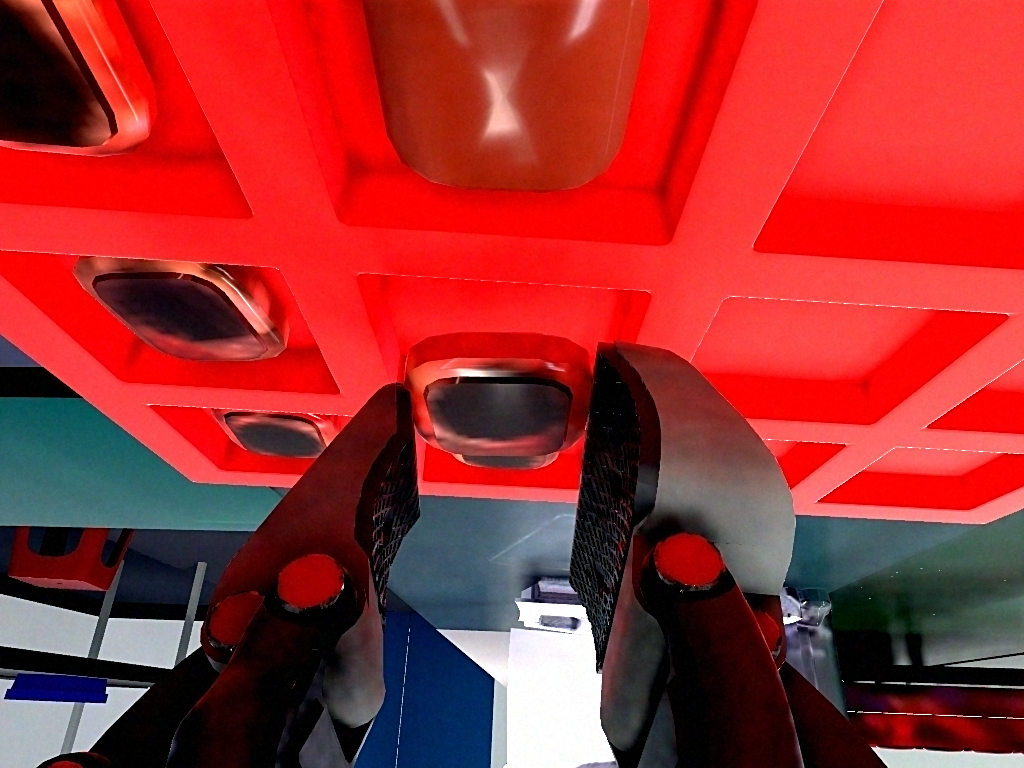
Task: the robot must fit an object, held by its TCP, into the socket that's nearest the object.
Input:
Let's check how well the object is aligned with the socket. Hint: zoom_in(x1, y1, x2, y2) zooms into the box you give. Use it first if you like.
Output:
zoom_in(210, 10, 780, 580)
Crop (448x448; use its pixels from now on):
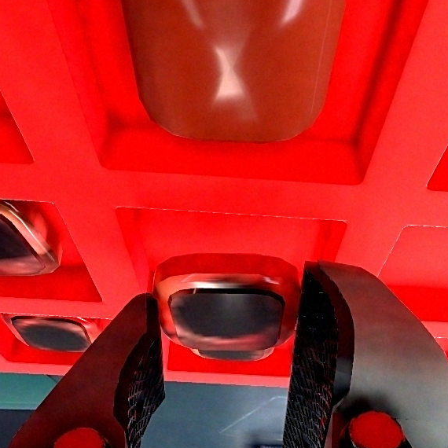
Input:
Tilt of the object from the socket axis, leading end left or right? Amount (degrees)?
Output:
Left, 1.3°
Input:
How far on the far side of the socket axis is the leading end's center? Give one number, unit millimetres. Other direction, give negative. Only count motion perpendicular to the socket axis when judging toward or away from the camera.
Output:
-8.9
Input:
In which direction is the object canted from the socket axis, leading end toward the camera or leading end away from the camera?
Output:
Away
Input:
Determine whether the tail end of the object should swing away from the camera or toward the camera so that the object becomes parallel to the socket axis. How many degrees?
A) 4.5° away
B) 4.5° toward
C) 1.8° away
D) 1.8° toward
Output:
C
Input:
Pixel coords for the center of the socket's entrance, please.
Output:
[231, 270]
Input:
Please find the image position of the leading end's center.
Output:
[228, 289]
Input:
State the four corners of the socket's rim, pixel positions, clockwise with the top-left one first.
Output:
[113, 207], [352, 219], [314, 315], [144, 307]
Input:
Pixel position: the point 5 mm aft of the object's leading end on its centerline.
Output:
[227, 307]
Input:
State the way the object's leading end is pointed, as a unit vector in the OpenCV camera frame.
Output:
[0.01, -0.89, 0.46]
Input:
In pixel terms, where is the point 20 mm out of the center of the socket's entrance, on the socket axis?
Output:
[227, 342]
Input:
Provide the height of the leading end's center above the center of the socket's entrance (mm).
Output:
9.8 mm
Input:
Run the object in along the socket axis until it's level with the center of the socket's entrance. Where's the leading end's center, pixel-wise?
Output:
[229, 253]
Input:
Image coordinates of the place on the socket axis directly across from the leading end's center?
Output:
[229, 304]
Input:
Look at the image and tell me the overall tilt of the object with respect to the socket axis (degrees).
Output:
2.2°
